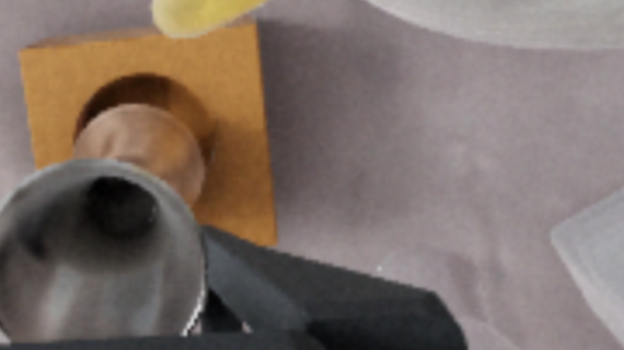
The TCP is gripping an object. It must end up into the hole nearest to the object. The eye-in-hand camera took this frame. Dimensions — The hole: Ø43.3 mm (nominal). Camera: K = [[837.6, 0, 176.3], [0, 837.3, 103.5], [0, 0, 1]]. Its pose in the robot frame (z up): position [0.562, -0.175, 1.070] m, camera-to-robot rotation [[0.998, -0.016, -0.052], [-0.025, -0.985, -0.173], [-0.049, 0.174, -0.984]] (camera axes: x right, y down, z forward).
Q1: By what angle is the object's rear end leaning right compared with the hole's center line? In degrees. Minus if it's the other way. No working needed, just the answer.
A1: 0

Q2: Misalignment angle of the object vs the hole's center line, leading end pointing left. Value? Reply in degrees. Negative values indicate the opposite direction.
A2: 0

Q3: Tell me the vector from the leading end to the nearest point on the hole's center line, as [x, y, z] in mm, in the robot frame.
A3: [1.5, 5.4, 0.0]

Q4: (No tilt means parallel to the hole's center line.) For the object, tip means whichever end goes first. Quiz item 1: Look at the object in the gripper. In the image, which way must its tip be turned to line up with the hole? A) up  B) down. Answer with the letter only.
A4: A

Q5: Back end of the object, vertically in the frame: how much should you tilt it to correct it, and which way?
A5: 2°, down

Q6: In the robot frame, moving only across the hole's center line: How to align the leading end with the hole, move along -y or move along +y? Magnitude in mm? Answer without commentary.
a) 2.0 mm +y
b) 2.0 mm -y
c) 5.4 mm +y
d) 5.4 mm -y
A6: c

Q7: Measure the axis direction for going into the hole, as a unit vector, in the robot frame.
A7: [0.00, 0.00, -1.00]

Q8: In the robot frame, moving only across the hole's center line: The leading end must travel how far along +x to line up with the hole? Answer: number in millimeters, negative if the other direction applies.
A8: +1.5

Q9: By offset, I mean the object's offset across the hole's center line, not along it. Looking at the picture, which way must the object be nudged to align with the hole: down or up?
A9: Up

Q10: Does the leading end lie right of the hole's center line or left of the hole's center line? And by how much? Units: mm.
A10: Left, 1.3 mm

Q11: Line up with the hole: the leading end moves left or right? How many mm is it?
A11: Right, 1.3 mm

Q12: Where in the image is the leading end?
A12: (137, 169)

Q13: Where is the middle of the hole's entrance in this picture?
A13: (144, 143)

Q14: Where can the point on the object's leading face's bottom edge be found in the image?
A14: (137, 234)

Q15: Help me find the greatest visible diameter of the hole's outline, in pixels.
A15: 143 px

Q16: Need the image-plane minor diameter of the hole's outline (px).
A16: 138 px

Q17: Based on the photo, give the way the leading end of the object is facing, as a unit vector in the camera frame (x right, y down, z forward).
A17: [0.04, -0.14, 0.99]

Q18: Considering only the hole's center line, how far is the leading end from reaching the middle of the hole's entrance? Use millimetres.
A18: Can't tell exactly from nearly end-on: probably 0 to 18 mm. A side view would settle it.

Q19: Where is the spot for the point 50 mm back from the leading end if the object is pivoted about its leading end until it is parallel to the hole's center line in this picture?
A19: (116, 223)

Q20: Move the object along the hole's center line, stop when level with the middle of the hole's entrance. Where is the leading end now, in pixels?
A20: (140, 161)
